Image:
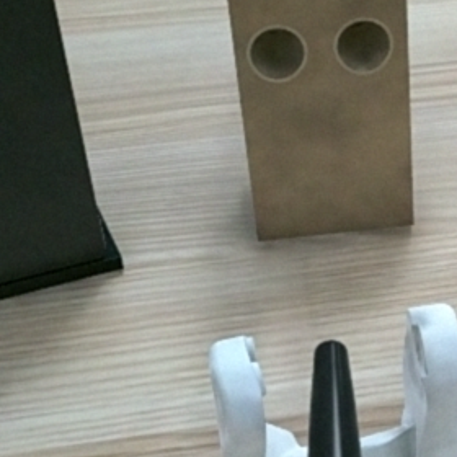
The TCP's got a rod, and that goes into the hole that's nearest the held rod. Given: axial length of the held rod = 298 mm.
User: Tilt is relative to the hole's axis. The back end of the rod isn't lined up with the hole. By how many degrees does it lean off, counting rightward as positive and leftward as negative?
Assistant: -5°
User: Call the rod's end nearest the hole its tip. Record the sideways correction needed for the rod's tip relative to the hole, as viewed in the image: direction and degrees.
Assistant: Left, 5°
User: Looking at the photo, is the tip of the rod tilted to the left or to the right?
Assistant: To the right.
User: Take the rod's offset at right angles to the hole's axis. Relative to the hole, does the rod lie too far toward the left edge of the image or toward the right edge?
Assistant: It lies too far toward the right edge.
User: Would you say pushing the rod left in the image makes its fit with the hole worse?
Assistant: No
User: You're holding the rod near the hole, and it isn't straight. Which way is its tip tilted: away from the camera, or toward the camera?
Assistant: toward
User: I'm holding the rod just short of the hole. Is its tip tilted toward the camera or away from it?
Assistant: Toward the camera.
